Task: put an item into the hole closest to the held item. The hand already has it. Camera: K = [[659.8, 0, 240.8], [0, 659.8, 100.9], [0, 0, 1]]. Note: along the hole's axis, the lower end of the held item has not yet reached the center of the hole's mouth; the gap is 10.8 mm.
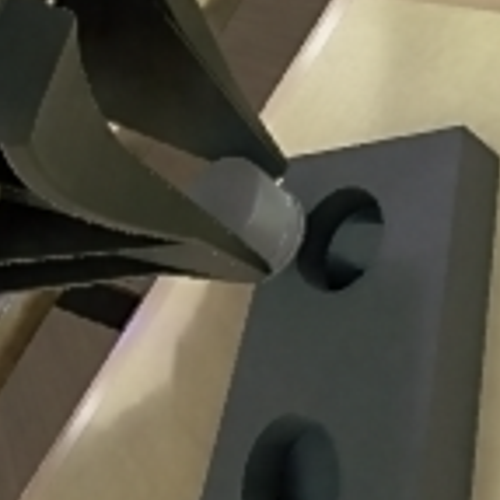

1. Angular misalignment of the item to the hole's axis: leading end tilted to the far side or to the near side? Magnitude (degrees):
9° to the far side
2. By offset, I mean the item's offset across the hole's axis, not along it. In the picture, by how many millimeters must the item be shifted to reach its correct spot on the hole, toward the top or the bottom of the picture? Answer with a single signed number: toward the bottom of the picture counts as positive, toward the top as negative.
-10.8 mm
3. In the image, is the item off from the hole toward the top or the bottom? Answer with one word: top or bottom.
bottom
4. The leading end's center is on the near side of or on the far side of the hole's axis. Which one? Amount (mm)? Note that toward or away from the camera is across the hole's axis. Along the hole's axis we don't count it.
19.3 mm to the far side
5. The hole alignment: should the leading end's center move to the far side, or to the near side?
near side
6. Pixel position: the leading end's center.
(260, 234)
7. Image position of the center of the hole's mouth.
(337, 237)
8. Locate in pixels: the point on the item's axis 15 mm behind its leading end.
(232, 213)
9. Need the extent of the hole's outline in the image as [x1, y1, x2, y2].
[295, 186, 383, 292]
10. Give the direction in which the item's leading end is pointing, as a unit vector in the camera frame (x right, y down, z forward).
[0.57, 0.53, 0.62]
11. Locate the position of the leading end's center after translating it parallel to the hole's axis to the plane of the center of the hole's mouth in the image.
(283, 247)
